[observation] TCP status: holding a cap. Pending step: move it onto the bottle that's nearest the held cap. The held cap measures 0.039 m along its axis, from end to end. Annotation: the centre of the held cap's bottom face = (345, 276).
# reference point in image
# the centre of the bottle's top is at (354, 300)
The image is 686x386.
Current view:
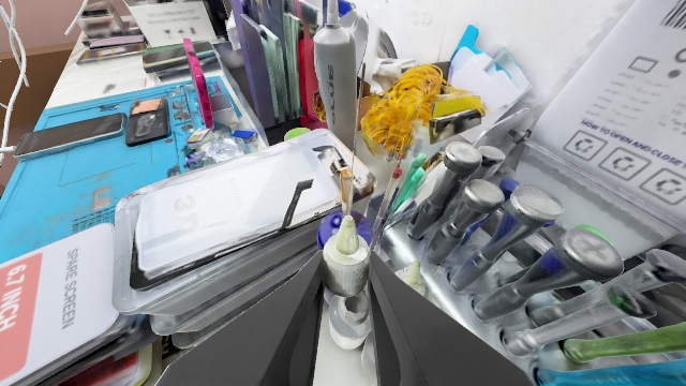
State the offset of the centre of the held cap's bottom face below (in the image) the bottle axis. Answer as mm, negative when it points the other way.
-2.1
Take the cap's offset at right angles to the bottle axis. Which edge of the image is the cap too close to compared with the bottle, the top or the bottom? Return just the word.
top
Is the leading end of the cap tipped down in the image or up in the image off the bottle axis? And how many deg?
19° down
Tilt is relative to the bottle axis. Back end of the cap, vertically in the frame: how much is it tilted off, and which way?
19°, up
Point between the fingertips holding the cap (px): (346, 259)
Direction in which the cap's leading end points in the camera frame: [-0.01, 0.85, 0.53]
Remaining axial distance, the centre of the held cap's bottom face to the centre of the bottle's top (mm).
Can't tell exactly when looking along the axis: roughly 26 to 43 mm. A look from the side would settle it.
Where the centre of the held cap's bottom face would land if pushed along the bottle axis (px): (344, 297)
